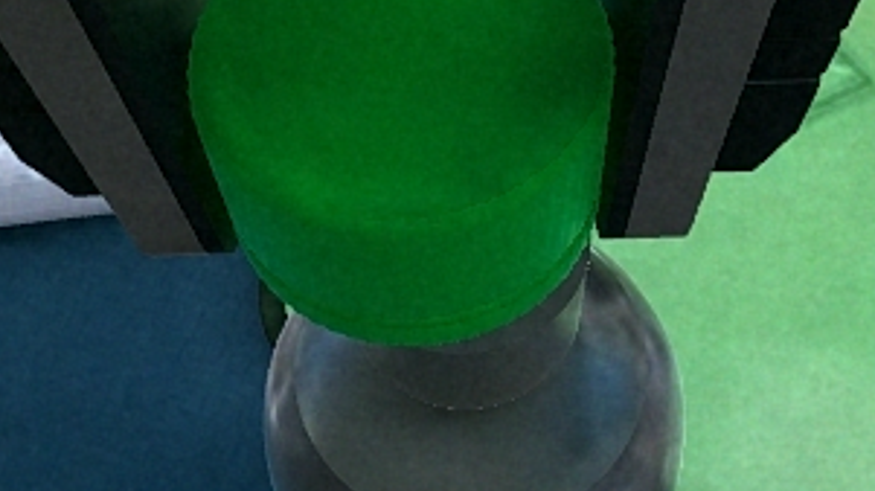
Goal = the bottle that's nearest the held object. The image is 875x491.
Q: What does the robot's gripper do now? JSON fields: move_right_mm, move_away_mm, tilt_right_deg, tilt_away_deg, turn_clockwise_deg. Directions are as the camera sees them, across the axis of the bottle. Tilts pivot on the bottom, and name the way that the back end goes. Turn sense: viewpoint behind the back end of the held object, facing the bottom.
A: {"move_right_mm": 3.7, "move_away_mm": 3.5, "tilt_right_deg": 0, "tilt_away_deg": -1, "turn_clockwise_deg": 0}
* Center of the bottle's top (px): (461, 235)
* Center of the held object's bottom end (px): (416, 186)
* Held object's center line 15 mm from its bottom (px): (401, 64)
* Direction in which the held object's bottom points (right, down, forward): [0.03, 0.43, 0.90]
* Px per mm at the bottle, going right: 10.1
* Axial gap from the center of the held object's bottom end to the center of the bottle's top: 14.6 mm
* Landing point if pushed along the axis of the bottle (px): (427, 269)
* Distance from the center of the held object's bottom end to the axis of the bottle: 5.1 mm
